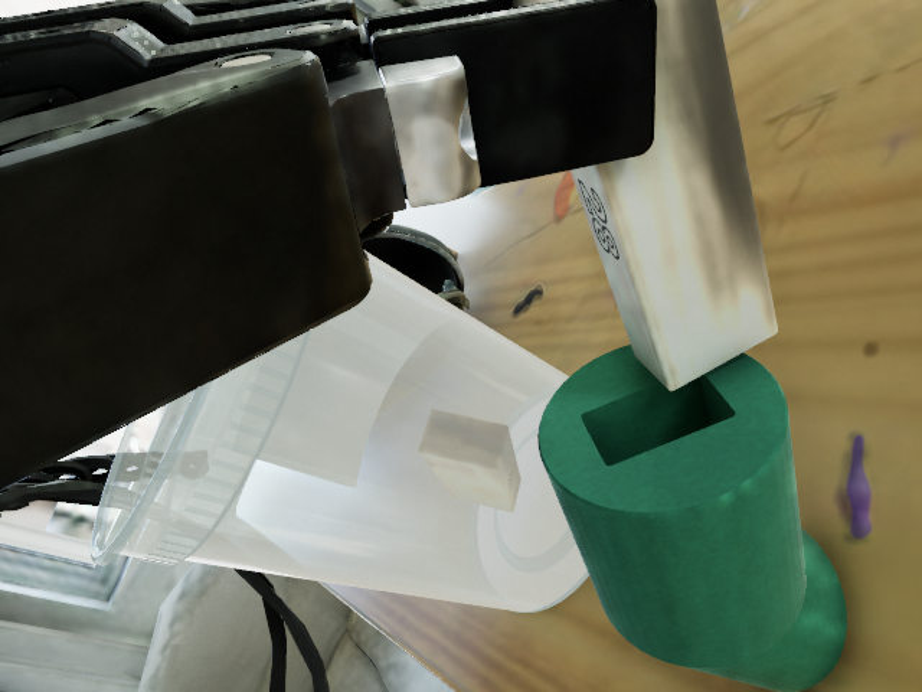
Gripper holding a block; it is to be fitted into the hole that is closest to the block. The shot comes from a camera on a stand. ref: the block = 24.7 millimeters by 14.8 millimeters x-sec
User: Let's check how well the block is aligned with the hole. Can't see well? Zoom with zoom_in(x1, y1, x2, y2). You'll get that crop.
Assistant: zoom_in(420, 90, 900, 570)
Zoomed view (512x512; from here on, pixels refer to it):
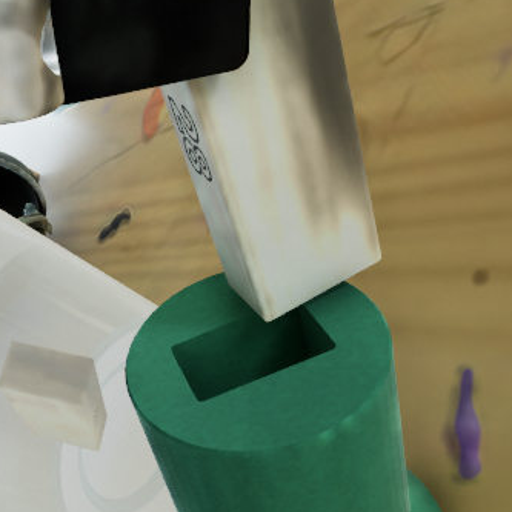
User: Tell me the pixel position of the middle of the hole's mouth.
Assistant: [249, 347]
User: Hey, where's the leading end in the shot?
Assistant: [302, 273]
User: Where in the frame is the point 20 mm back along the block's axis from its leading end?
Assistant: [280, 189]
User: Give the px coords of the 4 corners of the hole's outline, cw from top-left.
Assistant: [169, 347], [295, 295], [338, 347], [198, 403]
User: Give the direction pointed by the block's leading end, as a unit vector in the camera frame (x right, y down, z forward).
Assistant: [0.39, 0.73, 0.55]
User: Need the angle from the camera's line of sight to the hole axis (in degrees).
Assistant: 46°
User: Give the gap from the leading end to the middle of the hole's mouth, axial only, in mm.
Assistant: 1.3 mm
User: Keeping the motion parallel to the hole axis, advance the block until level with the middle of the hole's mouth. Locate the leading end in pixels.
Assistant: [303, 278]
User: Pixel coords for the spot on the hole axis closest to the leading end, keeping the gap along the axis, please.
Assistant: [248, 342]
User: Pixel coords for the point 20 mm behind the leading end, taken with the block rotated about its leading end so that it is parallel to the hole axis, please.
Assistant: [286, 187]
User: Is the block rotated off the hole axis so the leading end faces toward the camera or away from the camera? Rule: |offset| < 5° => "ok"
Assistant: ok
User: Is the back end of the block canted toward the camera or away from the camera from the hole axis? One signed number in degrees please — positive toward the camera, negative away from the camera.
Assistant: 1
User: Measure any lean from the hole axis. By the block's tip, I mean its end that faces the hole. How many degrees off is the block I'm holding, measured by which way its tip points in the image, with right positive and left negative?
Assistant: 3°
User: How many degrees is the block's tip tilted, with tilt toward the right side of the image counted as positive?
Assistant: 3°
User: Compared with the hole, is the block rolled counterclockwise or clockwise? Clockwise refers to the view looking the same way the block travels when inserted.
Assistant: Counterclockwise
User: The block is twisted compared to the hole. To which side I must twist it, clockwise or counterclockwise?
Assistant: Clockwise
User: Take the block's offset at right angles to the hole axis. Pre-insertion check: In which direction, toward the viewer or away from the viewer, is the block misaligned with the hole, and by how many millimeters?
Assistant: Away from the viewer, 15.6 mm
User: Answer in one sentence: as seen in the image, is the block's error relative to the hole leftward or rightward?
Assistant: Its error is rightward.
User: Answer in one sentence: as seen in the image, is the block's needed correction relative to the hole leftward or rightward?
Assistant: Its needed correction is leftward.
